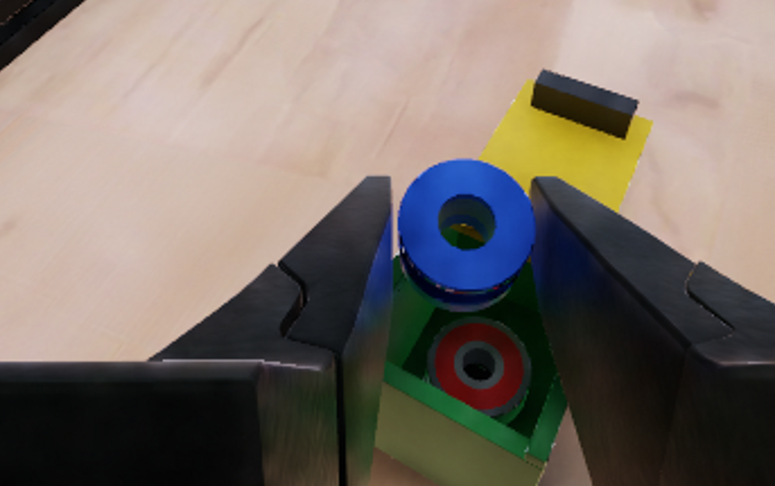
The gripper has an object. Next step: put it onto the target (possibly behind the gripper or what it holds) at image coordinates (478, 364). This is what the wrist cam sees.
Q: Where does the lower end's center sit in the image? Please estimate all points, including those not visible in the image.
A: (460, 249)

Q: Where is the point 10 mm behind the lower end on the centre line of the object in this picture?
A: (464, 230)

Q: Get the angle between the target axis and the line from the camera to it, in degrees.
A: 25°

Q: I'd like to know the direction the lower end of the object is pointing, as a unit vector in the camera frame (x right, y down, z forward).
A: [0.02, 0.49, 0.87]

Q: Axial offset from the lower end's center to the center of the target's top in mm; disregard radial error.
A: 25.7 mm

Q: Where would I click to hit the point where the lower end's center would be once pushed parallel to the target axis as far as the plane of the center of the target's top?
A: (453, 325)

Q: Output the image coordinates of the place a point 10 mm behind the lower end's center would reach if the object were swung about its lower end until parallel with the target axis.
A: (463, 212)

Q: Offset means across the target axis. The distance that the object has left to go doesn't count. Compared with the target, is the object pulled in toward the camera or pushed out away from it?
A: Pushed out

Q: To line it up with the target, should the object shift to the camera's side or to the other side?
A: the camera's side

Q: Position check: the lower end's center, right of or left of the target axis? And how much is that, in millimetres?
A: left, 5.5 mm

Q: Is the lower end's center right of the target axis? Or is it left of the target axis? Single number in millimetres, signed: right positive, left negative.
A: -5.5

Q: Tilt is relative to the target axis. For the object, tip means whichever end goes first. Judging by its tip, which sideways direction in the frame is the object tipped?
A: Left

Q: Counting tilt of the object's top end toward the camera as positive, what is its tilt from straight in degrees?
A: 17°

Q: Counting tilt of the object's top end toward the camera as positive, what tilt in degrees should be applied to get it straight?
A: -17°
